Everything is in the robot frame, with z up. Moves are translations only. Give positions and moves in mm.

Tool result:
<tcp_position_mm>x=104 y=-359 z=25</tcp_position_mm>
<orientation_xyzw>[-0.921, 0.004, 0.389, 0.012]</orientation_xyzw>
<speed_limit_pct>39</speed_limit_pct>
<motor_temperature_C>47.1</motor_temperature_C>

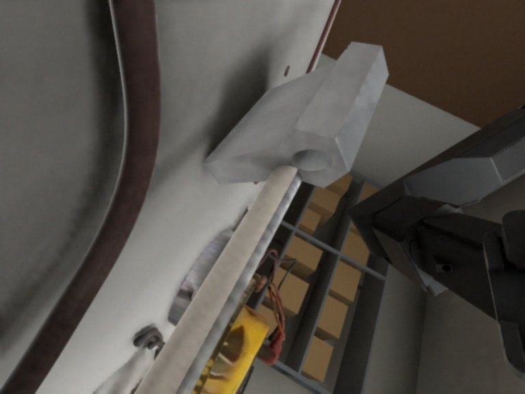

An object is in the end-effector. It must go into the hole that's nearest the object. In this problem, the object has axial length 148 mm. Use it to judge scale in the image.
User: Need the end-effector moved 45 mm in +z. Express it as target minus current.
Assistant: x=0 y=0 z=45
